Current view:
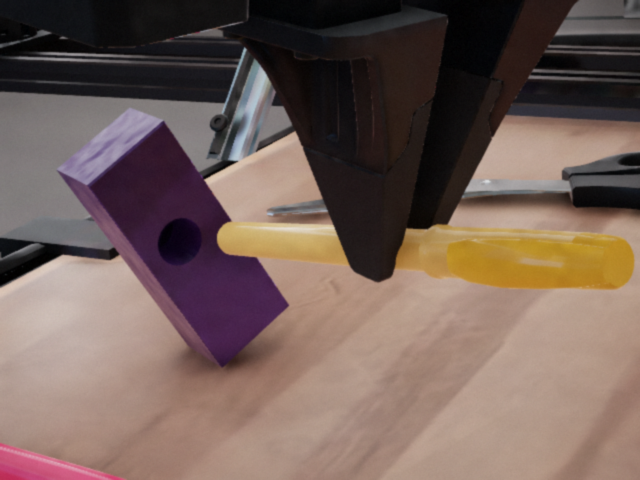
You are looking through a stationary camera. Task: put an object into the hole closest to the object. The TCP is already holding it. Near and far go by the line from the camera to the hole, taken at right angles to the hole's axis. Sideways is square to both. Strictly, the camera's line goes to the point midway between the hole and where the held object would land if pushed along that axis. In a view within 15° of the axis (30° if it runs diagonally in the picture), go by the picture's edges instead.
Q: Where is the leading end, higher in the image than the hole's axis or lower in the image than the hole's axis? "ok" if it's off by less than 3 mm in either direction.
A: Higher
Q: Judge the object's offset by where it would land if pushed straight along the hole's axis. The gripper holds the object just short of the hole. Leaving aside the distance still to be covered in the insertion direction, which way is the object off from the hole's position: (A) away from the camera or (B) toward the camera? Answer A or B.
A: A
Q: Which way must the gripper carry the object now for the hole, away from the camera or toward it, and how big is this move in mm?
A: Toward the camera, 1.8 mm.
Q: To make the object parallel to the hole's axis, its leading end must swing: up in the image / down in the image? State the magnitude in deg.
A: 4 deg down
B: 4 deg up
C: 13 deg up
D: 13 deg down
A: C
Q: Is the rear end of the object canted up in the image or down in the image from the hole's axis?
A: Up
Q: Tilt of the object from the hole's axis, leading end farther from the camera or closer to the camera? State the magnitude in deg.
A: Closer, 1 deg
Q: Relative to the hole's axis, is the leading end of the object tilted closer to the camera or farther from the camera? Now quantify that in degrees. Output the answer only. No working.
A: Closer, 1 deg
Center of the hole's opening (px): (180, 241)
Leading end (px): (228, 237)
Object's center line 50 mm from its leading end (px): (346, 245)
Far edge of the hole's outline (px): (198, 251)
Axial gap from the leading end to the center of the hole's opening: 19.1 mm
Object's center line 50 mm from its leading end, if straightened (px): (326, 285)
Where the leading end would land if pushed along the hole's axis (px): (196, 222)
